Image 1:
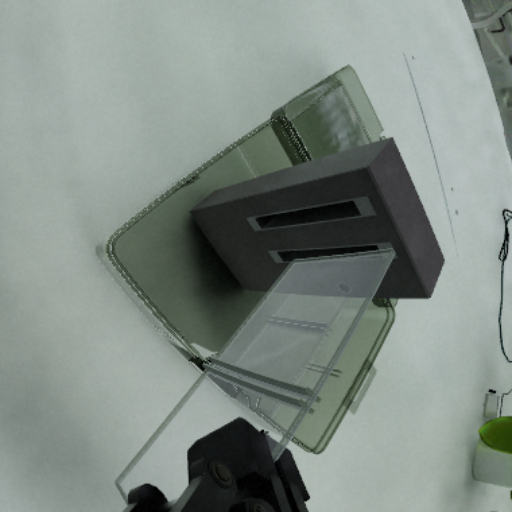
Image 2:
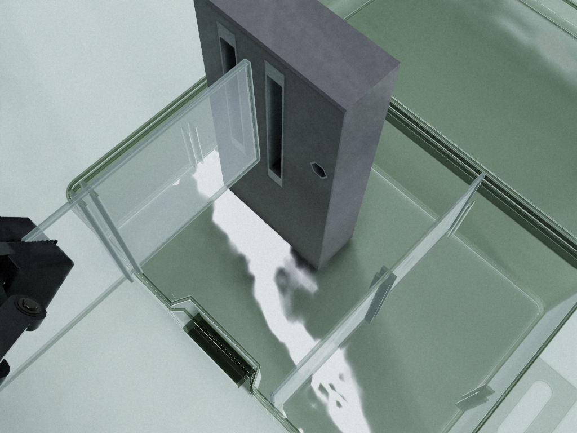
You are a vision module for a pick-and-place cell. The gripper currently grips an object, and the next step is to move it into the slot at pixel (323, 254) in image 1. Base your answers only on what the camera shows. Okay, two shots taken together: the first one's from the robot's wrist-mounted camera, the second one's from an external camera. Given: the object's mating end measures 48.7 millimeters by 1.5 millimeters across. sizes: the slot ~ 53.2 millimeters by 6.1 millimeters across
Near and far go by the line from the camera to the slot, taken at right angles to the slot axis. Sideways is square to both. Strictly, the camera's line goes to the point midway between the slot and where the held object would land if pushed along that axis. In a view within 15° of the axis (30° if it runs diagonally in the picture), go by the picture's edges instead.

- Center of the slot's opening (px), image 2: x=274, y=132
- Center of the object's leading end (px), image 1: x=338, y=256
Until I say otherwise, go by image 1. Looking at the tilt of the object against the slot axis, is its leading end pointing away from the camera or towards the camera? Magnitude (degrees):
0 degrees
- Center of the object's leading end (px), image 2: x=254, y=114
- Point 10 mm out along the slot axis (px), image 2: x=251, y=152
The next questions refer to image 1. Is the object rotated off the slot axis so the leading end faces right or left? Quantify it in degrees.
Left, 1 degree
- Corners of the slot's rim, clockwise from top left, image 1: x=276, y=251, x=376, y=244, x=383, y=257, x=283, y=261
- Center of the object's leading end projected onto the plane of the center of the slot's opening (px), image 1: x=345, y=247
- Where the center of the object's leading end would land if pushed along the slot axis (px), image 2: x=267, y=103
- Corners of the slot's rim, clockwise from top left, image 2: x=266, y=74, x=282, y=87, x=281, y=179, x=268, y=168
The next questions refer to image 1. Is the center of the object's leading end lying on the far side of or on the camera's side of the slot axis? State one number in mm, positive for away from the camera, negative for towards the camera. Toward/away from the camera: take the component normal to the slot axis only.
-12.0
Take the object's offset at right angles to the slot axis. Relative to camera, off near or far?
Near
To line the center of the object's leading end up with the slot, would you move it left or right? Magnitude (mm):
Left, 4.9 mm
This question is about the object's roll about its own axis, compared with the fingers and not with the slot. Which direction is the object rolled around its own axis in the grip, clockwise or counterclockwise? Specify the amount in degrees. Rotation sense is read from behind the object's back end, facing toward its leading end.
0 degrees
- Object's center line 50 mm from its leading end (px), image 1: x=259, y=369
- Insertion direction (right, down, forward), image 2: [0.70, -0.65, 0.31]
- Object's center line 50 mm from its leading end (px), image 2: x=122, y=226
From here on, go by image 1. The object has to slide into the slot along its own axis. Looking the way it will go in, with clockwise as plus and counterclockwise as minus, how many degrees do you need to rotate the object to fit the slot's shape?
+3°
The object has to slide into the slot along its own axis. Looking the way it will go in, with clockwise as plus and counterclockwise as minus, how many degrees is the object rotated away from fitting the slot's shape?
-3°
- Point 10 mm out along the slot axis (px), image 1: x=310, y=271
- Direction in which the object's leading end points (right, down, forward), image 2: [0.69, -0.65, 0.32]
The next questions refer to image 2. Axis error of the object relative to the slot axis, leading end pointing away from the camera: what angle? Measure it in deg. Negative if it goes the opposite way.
1
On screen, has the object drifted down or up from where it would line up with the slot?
Up
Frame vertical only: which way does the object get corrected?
Toward the bottom
